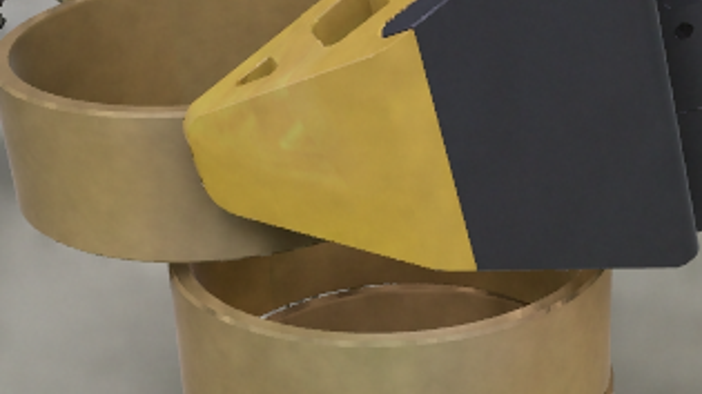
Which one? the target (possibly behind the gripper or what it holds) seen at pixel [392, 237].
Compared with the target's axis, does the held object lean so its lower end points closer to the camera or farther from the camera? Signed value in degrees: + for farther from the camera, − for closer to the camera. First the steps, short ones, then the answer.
If it were straight, the held object would be seen about 68° from end-on
It's seen about 67° from end-on
Its rear end leans 68 - 67 = 1° closer to the camera, so its lower end points farther from the camera
=> 1
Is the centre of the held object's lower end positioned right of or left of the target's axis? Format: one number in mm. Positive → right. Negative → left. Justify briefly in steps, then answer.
Lower end at (235, 168), target at (392, 237)
Gap along the axis ≈ 4.5 mm
Pushed straight on, it lands at (238, 194)
Its miss has a component of 150.9 px left
Scale that way ≈ 6.32 px/mm
Offset = 150.9 / 6.32 = 23.9 mm
=> -23.9
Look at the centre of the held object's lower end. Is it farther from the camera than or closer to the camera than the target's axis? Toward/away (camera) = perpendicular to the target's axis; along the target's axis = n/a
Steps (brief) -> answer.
Lower end at (235, 168), target at (392, 237)
Gap along the axis ≈ 4.5 mm
Pushed straight on, it lands at (238, 194)
Its miss has a component of 52.5 px farther from the camera
Scale that way ≈ 2.53 px/mm
Offset = 52.5 / 2.53 = 20.8 mm
=> Farther
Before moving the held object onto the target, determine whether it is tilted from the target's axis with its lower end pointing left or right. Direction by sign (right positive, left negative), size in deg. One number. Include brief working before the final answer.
Lower end at (235, 168)
20 mm back along its center line: (218, 52)
If it were straight, that would be at (224, 51)
The difference has a component of 6.0 px left
At about 6.47 px/mm, that's 6.0 / 6.47 = 0.9 mm
Its rear end leans asin(0.9 / 20) = 3° that way, so its lower end points right
=> 3
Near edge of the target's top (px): (410, 342)
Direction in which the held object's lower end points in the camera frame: [0.03, 0.88, 0.48]
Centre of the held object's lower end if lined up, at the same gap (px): (391, 211)
